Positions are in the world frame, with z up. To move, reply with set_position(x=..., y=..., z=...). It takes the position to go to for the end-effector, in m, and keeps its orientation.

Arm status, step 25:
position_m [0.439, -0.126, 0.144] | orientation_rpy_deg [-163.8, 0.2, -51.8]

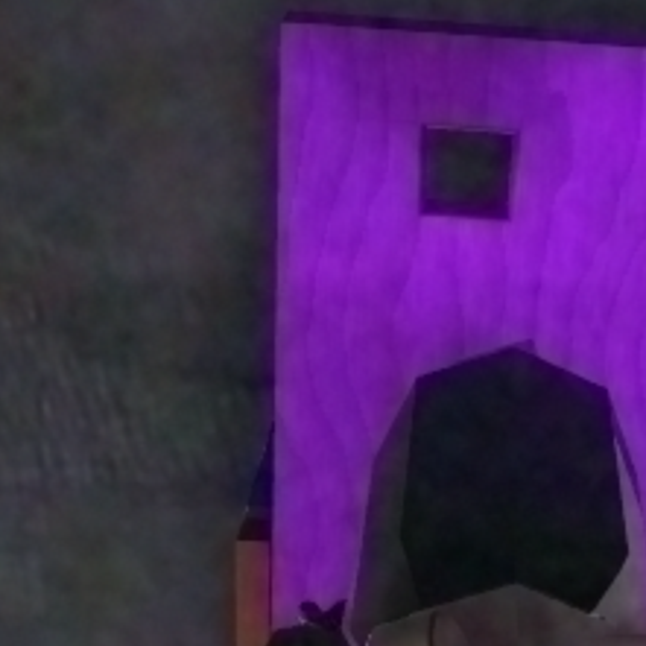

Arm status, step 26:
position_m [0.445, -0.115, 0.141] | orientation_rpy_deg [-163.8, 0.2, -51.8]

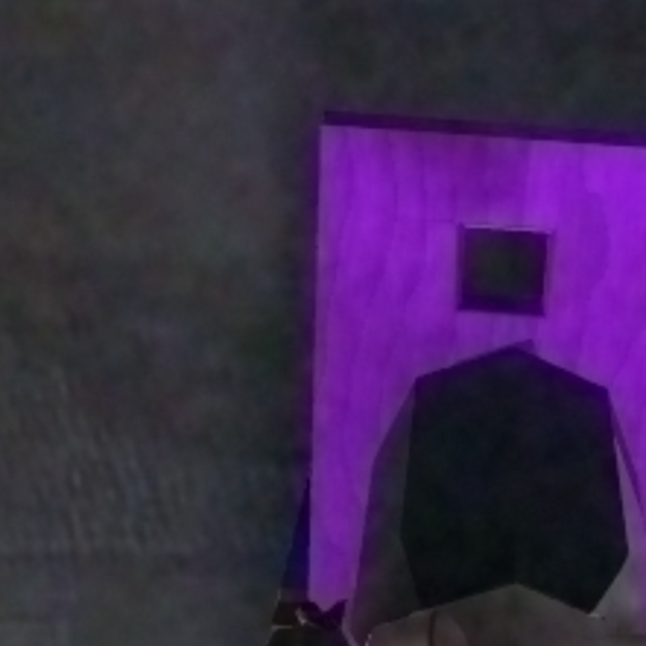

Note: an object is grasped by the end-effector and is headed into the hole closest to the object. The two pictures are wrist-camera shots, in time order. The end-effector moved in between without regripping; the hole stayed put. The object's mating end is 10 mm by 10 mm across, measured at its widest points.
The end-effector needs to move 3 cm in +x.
set_position(x=0.475, y=-0.115, z=0.141)

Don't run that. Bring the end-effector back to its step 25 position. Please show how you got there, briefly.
Now at [0.445, -0.115, 0.141]
Move by [-0.006, -0.011, 0.003]
x: 0.445 - 0.006 = 0.439
y: -0.115 - 0.011 = -0.126
z: 0.141 + 0.003 = 0.144
Answer: set_position(x=0.439, y=-0.126, z=0.144)
